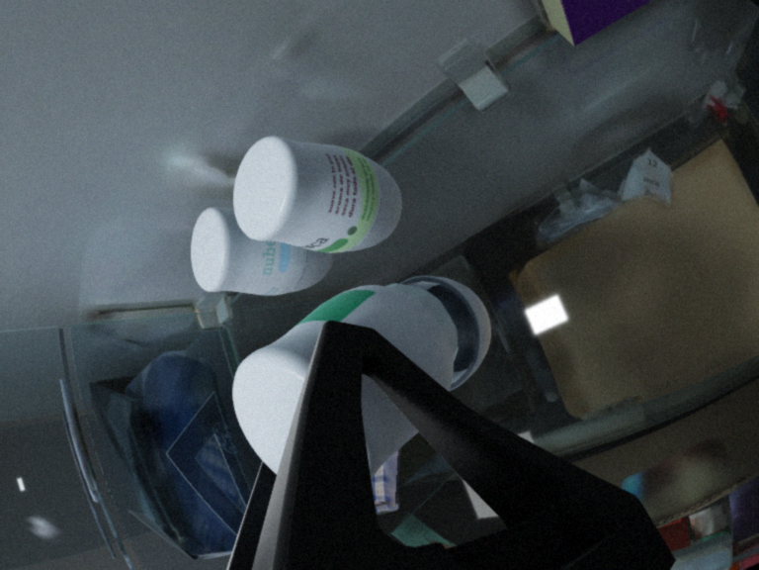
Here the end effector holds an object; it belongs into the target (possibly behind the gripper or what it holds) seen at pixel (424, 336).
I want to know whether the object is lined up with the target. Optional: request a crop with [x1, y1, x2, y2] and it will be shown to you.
[340, 230, 580, 470]
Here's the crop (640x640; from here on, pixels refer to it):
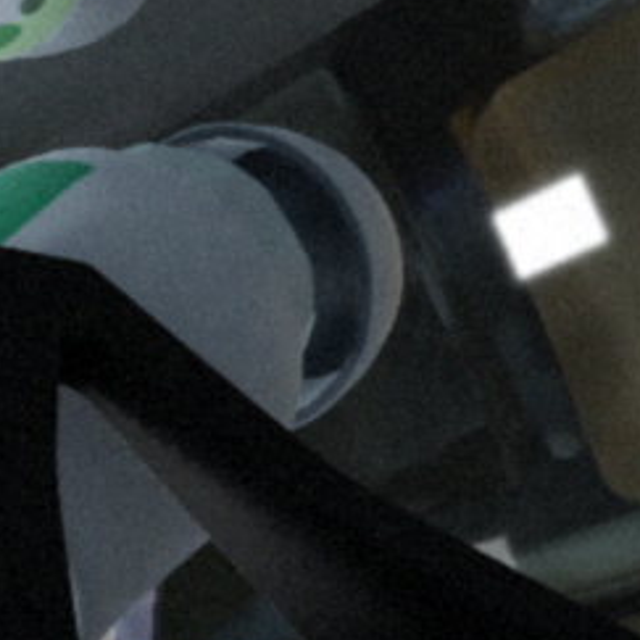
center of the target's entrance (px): [226, 283]
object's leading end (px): [172, 285]
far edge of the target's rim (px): [116, 317]
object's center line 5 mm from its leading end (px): [159, 297]
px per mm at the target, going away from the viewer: 5.1
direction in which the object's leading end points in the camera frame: [0.46, -0.23, 0.86]
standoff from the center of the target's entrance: 13.0 mm
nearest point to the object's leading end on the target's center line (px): [184, 297]
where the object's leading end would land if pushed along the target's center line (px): [215, 273]
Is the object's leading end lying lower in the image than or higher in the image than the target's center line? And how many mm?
higher, 2.3 mm
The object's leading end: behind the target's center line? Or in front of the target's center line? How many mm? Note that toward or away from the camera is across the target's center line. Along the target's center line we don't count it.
behind, 1.4 mm
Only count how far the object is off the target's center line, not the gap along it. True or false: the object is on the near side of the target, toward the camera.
False
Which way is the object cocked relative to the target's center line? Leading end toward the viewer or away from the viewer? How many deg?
away, 5 degrees
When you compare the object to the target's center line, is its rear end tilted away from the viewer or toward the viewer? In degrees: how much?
toward, 5 degrees
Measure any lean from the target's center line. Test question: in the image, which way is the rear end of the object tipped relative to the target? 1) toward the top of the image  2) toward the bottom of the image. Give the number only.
2
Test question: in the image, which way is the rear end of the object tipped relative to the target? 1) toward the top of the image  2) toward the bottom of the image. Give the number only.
2
